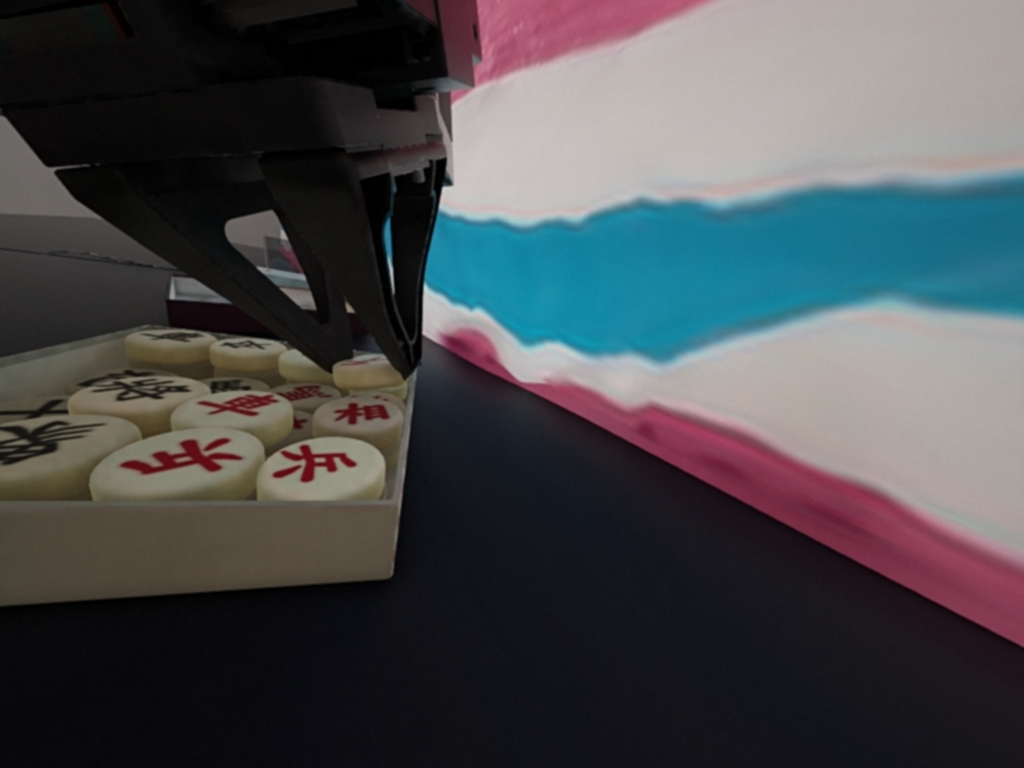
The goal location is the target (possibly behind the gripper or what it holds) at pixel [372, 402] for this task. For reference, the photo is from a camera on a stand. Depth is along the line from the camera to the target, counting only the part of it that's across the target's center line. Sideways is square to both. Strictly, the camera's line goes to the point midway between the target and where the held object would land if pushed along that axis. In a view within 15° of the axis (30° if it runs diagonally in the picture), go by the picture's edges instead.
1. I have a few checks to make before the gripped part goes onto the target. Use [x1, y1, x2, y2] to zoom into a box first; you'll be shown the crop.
[310, 310, 460, 460]
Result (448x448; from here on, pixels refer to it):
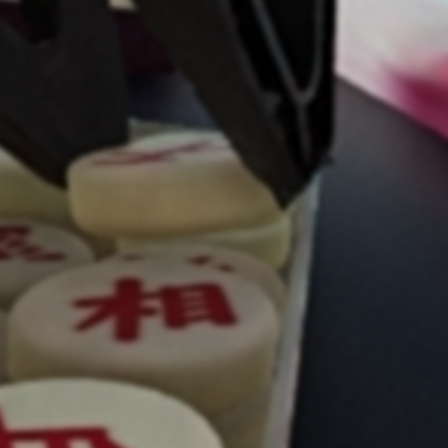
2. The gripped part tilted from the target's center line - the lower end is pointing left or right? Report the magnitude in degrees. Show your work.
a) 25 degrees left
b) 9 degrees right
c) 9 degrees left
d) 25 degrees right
Lower end at [186, 218]
10 mm back along its center line: [177, 145]
If it were straight, that would be at [190, 148]
The difference has a component of 13.2 px left
At about 8.22 px/mm, that's 13.2 / 8.22 = 1.6 mm
Its tail end leans asin(1.6 / 10) = 9° that way, so its lower end points right
Answer: b
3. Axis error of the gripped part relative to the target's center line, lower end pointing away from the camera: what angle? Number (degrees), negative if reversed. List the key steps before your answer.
Lower end at [186, 218]
10 mm back along its center line: [177, 145]
If it were straight, that would be at [190, 148]
The difference has a component of 3.6 px farther from the camera
At about 2.2 px/mm, that's 3.6 / 2.2 = 1.6 mm
Its tail end leans asin(1.6 / 10) = 9° that way, so its lower end points closer to the camera
Answer: -9
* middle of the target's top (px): [187, 276]
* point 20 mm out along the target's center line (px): [196, 139]
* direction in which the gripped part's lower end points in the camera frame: [0.01, 0.97, 0.22]
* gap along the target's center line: 8.7 mm
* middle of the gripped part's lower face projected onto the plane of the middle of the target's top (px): [182, 277]
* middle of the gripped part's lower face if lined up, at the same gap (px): [191, 218]
